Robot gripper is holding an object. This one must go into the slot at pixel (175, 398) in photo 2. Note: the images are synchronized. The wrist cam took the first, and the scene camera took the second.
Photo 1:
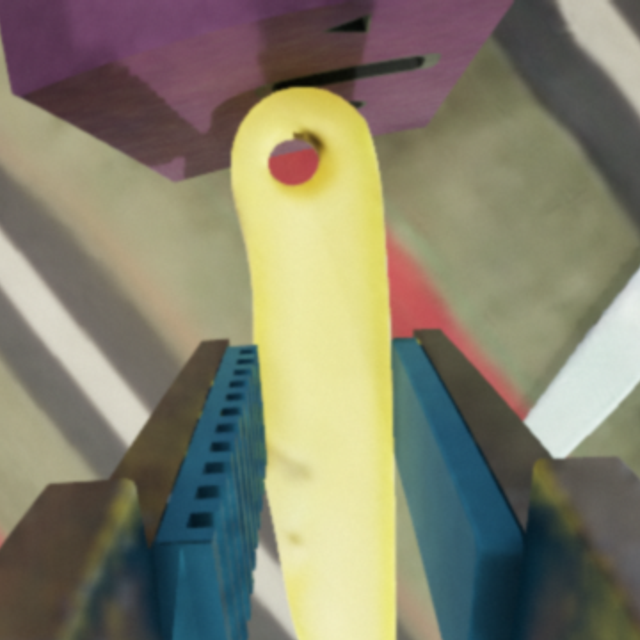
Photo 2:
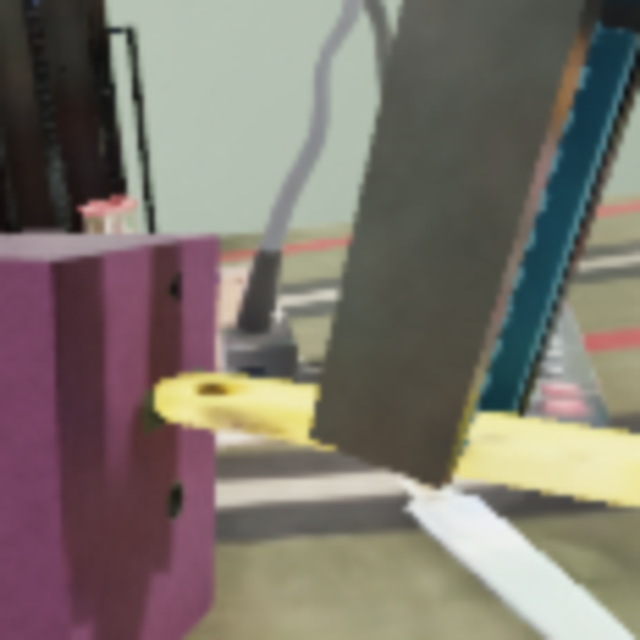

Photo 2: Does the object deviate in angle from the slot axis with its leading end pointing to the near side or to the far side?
far side
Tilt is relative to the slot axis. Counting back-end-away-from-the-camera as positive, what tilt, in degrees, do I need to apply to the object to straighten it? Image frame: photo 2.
7 degrees
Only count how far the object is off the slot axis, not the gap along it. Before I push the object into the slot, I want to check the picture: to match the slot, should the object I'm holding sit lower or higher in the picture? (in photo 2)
lower
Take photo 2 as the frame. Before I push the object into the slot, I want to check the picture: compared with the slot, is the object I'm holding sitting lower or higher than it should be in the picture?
higher
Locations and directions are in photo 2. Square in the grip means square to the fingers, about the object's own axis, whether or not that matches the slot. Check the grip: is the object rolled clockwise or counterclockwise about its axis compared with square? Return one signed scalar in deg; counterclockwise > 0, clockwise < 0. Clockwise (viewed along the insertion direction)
1
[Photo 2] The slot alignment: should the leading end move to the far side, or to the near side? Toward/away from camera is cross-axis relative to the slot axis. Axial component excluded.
far side
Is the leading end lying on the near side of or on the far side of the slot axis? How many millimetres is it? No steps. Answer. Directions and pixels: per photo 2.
near side, 7.7 mm
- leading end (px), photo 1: [297, 88]
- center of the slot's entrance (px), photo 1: [348, 74]
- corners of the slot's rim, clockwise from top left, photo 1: [270, 84], [427, 55], [421, 68], [273, 95]
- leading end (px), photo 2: [164, 391]
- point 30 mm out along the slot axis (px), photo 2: [353, 420]
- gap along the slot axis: 1.4 mm
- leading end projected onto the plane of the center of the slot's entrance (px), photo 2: [156, 390]
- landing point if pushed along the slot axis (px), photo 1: [294, 78]
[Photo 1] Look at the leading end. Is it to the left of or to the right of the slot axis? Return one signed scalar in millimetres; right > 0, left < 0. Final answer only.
-6.9
